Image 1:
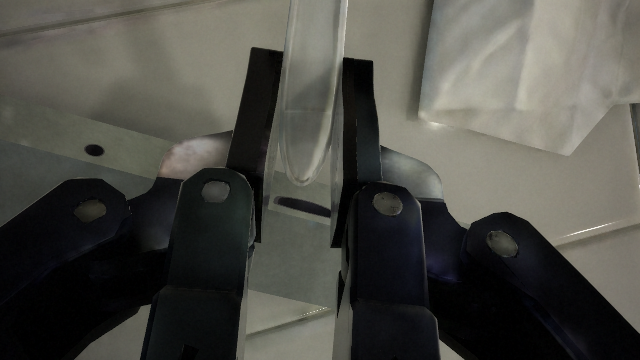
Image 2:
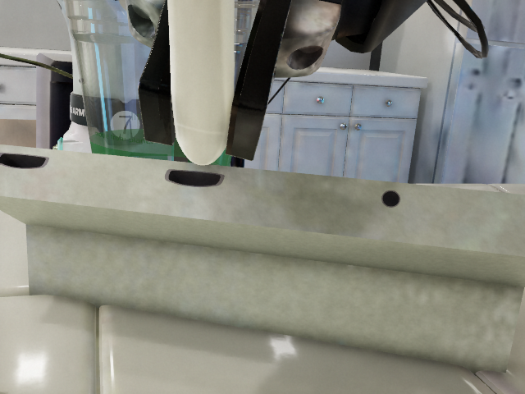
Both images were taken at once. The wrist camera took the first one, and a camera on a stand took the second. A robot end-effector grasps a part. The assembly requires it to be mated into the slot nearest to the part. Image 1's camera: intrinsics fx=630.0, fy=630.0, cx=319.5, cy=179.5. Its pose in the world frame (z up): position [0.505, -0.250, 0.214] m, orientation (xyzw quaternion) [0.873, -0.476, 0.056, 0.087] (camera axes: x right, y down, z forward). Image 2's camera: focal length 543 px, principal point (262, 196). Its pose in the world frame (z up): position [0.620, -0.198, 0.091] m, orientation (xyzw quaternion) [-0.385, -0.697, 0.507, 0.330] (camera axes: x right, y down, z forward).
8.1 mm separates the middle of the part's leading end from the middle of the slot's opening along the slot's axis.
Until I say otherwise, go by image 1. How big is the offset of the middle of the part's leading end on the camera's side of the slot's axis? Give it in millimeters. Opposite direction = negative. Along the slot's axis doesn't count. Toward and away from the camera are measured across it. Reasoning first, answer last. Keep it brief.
Image 1: leading end at (300, 184), slot at (305, 206)
Image 2: leading end at (201, 162), slot at (193, 178)
Let g be the gap along the axis, d the offset away from image 1's camera, and s the offset to the right in image 1
s ≈ -3.3 mm
In image 1 it looks 4.5 mm out along the axis: 0.78 g + 0.63 d + 0.01 s = 4.5
In image 2 it looks 4.0 mm across the axis (right is positive): -0.85 d - 0.53 s = 4.0
Solving: g = 8.0 mm, d = -2.6 mm
=> 2.6
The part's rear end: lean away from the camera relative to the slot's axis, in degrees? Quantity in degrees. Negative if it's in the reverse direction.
-5
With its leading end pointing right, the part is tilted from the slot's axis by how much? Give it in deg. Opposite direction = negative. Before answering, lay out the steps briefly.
Leading end at (300, 184)
30 mm back along its center line: (311, 81)
If it were straight, that would be at (344, 85)
The difference has a component of 31.7 px left
At about 4.56 px/mm, that's 31.7 / 4.56 = 7.0 mm
Its rear end leans asin(7.0 / 30) = 13° that way, so its leading end points right
=> 13
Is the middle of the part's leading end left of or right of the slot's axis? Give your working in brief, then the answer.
Leading end at (300, 184), slot at (305, 206)
Gap along the axis ≈ 8.1 mm
Pushed straight in, it lands at (290, 207)
Its miss has a component of 12.9 px left
Scale that way ≈ 3.87 px/mm
Offset = 12.9 / 3.87 = 3.3 mm
=> left
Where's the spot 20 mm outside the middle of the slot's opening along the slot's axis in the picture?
(332, 148)
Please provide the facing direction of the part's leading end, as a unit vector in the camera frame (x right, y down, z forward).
[-0.10, 0.75, 0.65]
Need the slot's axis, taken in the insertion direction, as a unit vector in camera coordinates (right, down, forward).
[-0.34, 0.73, 0.59]
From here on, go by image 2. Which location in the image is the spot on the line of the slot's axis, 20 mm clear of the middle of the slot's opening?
(172, 147)
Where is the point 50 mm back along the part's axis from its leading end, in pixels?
(201, 52)
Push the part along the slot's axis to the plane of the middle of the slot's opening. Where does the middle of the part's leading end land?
(208, 174)
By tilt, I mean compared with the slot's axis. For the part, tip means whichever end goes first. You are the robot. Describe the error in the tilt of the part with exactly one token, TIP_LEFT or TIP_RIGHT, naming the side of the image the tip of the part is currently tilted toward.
TIP_LEFT
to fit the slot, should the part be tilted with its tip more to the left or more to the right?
right
